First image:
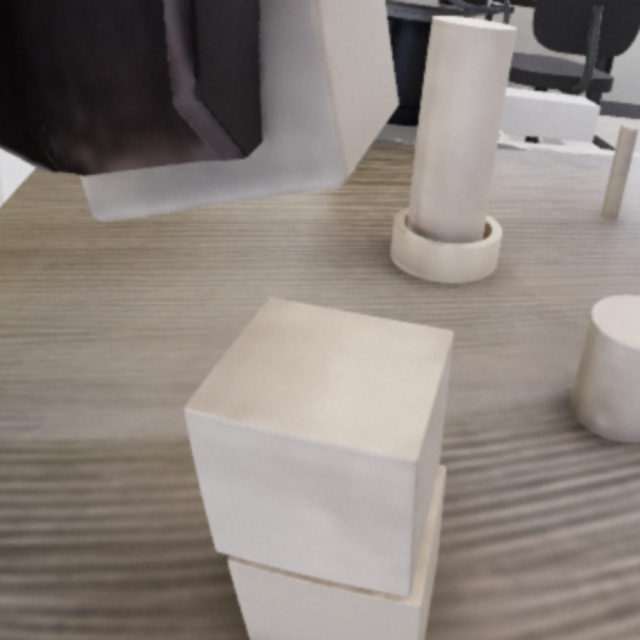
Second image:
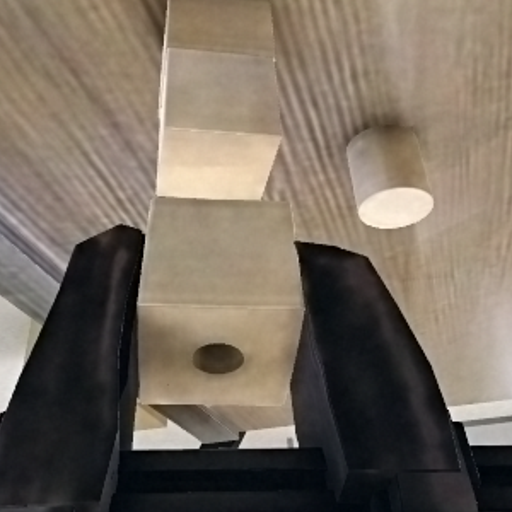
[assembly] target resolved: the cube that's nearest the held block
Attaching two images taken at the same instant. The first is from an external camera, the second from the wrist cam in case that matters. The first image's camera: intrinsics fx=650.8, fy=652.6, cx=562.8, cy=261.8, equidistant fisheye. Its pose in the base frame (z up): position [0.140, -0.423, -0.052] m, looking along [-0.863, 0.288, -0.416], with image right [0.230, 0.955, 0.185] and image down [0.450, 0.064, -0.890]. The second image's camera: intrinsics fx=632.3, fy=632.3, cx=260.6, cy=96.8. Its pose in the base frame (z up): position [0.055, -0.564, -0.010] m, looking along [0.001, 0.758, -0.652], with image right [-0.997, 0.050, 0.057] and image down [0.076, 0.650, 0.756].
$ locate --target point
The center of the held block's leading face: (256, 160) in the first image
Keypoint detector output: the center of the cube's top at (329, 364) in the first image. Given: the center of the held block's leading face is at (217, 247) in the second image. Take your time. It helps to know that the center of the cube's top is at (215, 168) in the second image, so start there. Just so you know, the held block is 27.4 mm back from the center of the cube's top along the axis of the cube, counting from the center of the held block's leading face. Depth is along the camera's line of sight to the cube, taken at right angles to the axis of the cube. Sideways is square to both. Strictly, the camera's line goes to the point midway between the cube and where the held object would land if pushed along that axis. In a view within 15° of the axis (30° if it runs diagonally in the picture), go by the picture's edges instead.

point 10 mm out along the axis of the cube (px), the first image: (330, 300)
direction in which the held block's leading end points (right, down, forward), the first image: [0.08, 0.88, 0.47]
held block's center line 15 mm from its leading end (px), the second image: (216, 303)
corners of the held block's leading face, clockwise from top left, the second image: (150, 192), (291, 198), (274, 294), (149, 291)
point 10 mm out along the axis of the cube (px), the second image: (216, 202)
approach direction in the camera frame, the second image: [-0.06, -0.76, 0.65]
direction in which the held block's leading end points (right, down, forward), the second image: [-0.05, -0.56, 0.83]
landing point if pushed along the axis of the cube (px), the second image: (215, 146)
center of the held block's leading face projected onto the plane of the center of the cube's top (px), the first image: (260, 356)
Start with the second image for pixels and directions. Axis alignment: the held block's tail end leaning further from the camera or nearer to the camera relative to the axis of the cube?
nearer
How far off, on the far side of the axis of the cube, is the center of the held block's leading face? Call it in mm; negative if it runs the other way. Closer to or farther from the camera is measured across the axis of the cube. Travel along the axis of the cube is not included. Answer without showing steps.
-9.7
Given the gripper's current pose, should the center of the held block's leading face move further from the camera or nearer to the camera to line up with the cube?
further
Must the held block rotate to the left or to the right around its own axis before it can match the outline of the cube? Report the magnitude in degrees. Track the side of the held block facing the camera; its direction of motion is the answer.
4 degrees right
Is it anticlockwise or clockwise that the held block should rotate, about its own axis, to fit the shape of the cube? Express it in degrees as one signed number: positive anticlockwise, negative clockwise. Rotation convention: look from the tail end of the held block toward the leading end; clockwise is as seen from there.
-4
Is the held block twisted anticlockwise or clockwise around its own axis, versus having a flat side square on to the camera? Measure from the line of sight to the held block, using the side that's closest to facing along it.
clockwise
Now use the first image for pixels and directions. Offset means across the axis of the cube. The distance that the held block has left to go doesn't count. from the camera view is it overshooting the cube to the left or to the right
to the left
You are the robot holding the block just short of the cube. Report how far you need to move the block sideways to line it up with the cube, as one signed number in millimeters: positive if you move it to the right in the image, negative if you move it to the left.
+9.5 mm
